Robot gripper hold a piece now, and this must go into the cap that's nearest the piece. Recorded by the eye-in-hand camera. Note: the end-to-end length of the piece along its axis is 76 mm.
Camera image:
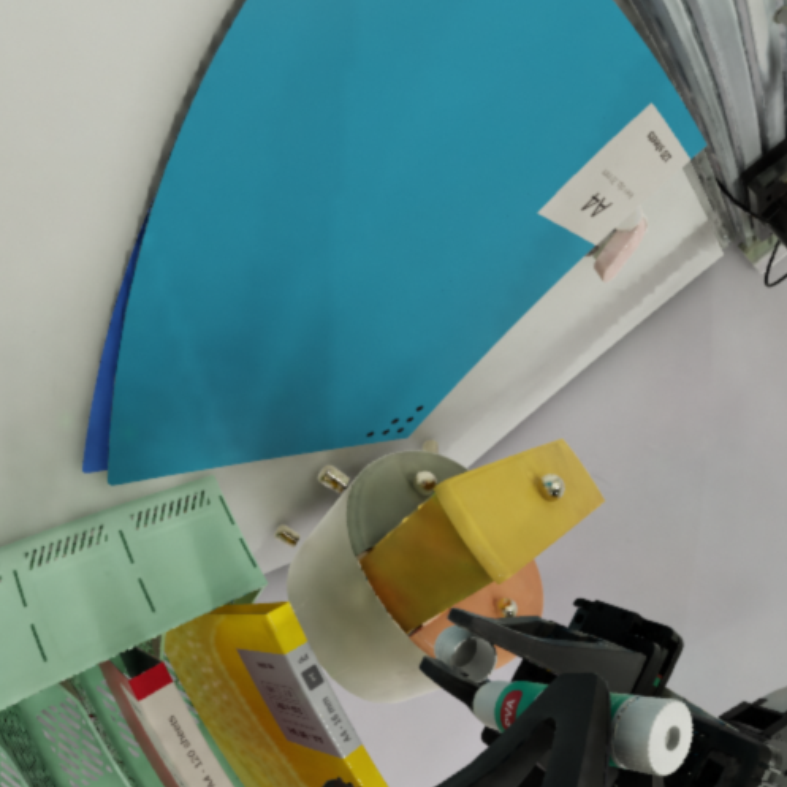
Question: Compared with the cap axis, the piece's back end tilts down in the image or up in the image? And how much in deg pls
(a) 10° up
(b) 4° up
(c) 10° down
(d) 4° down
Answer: a
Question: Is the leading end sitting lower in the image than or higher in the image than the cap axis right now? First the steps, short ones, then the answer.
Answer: Leading end at (490, 702), cap at (474, 660)
Gap along the axis ≈ 18.5 mm
Pushed straight in, it lands at (471, 686)
Its miss has a component of 25.1 px down in the image
Scale that way ≈ 2.42 px/mm
Offset = 25.1 / 2.42 = 10.4 mm
Answer: Lower
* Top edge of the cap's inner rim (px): (473, 638)
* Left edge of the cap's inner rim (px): (451, 663)
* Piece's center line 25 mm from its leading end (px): (536, 713)
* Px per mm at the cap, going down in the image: 2.5
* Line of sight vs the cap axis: 28°
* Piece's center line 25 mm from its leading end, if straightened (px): (524, 730)
